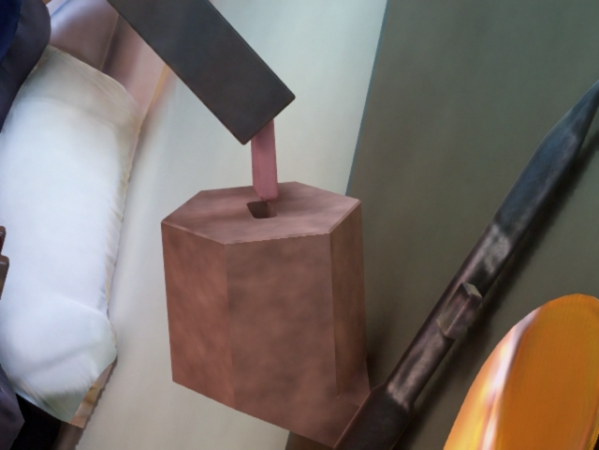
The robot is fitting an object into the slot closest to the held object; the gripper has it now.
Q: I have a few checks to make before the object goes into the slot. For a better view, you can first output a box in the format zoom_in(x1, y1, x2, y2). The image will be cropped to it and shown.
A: zoom_in(210, 100, 350, 240)
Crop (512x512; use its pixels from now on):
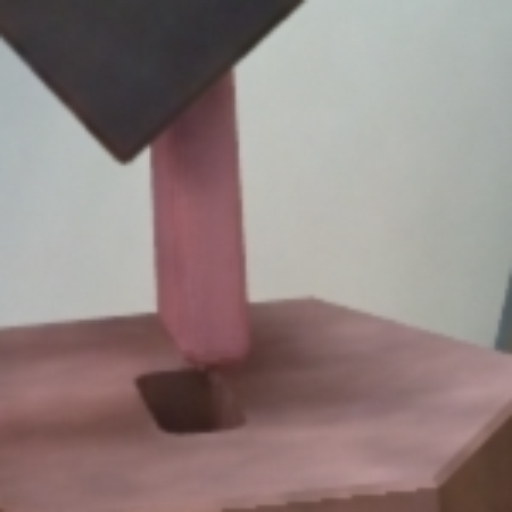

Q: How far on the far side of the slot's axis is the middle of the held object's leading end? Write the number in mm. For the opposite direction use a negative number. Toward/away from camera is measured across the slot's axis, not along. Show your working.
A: Leading end at (204, 345), slot at (190, 401)
Gap along the axis ≈ 0.8 mm
Pushed straight in, it lands at (204, 356)
Its miss has a component of 44.1 px further from the camera
Scale that way ≈ 4.28 px/mm
Offset = 44.1 / 4.28 = 10.3 mm
So: 10.3

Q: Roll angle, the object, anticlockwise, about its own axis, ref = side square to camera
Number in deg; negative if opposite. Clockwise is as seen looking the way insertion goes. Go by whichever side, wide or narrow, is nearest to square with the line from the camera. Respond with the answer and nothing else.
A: 9

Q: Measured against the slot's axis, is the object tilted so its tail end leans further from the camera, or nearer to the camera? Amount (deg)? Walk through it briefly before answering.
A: If it were straight, the object would be seen about 73° from end-on
It's seen about 74° from end-on
Its tail end leans 74 - 73 = 1° further from the camera, so its leading end points nearer to the camera
So: further, 1°

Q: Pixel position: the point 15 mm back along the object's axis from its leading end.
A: (193, 137)

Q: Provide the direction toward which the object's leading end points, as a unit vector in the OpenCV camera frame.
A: [0.04, 0.96, 0.29]

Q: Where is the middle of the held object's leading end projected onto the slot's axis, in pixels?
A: (189, 390)

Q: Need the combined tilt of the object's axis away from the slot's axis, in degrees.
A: 1°
